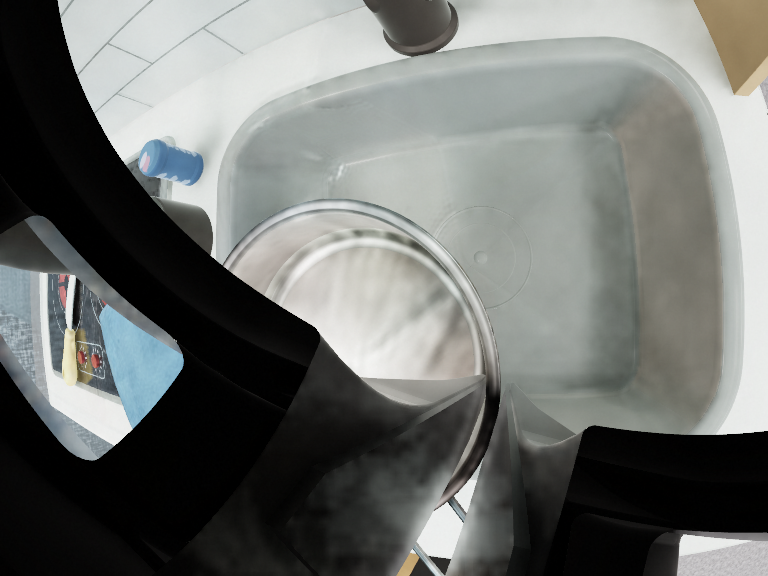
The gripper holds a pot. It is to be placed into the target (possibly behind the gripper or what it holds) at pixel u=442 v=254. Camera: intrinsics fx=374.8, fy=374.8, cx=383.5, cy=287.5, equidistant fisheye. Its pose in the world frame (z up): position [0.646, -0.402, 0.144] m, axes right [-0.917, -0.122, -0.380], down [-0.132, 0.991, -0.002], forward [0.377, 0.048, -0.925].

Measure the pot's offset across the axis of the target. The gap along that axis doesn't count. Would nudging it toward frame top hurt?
No
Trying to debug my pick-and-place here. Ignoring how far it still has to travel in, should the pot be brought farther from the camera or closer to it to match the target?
Closer
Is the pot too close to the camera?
No.
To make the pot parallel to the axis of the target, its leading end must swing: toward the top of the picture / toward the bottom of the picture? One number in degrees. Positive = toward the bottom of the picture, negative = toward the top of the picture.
0
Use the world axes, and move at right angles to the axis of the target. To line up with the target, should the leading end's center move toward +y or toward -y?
-y
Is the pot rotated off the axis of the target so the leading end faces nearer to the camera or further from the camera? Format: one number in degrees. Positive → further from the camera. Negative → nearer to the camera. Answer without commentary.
0
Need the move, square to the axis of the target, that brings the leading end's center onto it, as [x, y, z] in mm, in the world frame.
[-17.2, -39.8, 0.0]
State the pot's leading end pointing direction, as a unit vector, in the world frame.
[-0.01, 0.00, -1.00]
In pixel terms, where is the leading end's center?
(363, 358)
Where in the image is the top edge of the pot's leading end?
(348, 236)
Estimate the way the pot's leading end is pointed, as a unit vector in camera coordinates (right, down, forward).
[0.39, 0.00, 0.92]
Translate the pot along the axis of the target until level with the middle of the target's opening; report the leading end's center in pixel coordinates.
(387, 349)
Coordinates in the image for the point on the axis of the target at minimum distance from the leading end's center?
(425, 248)
